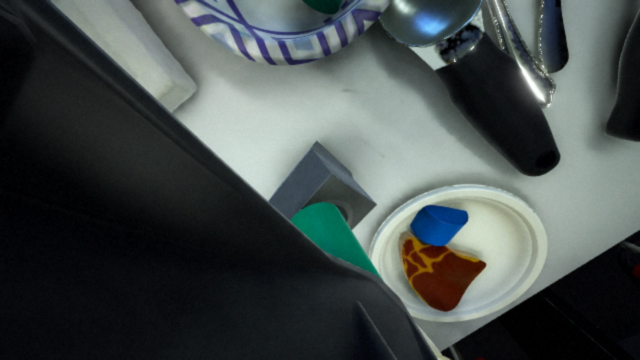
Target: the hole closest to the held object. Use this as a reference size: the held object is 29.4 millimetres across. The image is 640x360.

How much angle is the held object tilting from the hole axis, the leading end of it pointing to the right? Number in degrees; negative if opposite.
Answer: 0
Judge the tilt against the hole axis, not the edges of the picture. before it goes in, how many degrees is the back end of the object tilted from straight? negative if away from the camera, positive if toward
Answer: -6°
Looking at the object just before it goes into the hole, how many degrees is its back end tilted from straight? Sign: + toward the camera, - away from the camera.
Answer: -6°
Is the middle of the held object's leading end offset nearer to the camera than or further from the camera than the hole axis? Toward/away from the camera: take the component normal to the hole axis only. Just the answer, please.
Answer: nearer
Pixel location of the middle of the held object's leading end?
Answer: (314, 222)
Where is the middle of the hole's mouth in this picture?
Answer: (325, 224)
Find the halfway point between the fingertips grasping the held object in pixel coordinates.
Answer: (350, 314)
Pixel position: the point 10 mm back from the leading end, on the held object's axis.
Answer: (321, 237)
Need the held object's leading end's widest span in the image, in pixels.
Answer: 56
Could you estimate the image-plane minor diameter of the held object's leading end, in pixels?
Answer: 33
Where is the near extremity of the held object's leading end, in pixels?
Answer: (305, 206)
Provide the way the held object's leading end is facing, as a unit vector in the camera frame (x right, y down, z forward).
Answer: [-0.37, -0.59, 0.71]
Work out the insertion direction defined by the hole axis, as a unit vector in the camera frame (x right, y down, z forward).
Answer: [-0.34, -0.52, 0.78]
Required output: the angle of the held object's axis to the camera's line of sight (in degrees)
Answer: 55
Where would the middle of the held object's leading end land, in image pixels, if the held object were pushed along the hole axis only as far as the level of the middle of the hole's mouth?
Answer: (309, 212)
